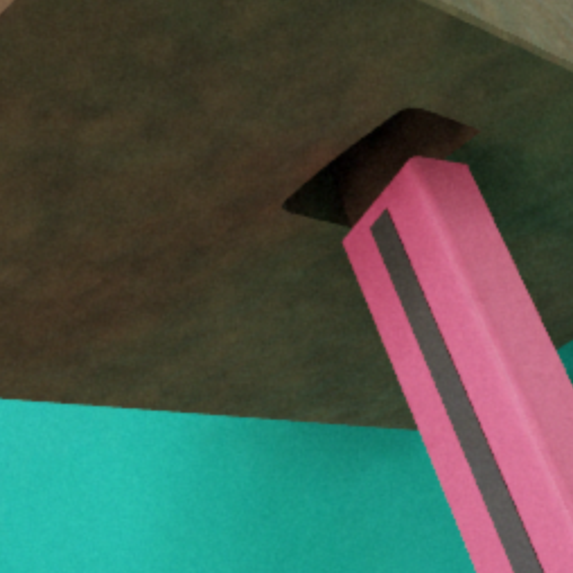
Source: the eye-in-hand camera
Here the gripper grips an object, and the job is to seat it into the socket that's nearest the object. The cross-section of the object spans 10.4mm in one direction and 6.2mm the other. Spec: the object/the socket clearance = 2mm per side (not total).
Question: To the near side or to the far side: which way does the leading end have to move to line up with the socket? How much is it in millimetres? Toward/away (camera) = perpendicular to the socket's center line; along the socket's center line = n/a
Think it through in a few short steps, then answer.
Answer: Leading end at [401, 202], socket at [377, 169]
Gap along the axis ≈ 2.7 mm
Pushed straight in, it lands at [388, 174]
Its miss has a component of 9.1 px to the far side
Scale that way ≈ 5.86 px/mm
Offset = 9.1 / 5.86 = 1.6 mm
So: 1.6 mm to the near side
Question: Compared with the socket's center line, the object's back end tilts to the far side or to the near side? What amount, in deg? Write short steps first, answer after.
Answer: If it were straight, the object would be seen about 64° from end-on
It's seen about 56° from end-on
Its back end leans 64 - 56 = 8° to the near side, so its leading end points to the far side
So: 8° to the near side
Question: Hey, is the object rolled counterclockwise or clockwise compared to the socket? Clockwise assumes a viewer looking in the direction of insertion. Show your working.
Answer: Across its leading end, its midline runs from [366, 244] to [437, 159]
Matched to the socket, that would run from [355, 241] to [448, 162]
So it's rolled about 14° counterclockwise
So: counterclockwise
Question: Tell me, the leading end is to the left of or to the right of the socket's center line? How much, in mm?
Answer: 0.6 mm right
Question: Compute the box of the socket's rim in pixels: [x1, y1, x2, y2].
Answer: [271, 102, 482, 228]
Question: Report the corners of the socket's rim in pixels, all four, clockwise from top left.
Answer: [271, 208], [406, 102], [482, 130], [352, 228]
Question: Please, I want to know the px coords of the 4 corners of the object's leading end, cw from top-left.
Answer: [407, 154], [466, 164], [395, 247], [336, 240]
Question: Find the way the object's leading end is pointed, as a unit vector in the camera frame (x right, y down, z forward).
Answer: [-0.34, -0.77, 0.54]
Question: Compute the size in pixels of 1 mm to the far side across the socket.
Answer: 5.9
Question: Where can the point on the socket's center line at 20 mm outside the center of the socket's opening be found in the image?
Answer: [474, 393]
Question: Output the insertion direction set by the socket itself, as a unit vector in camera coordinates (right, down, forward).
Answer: [-0.36, -0.83, 0.42]
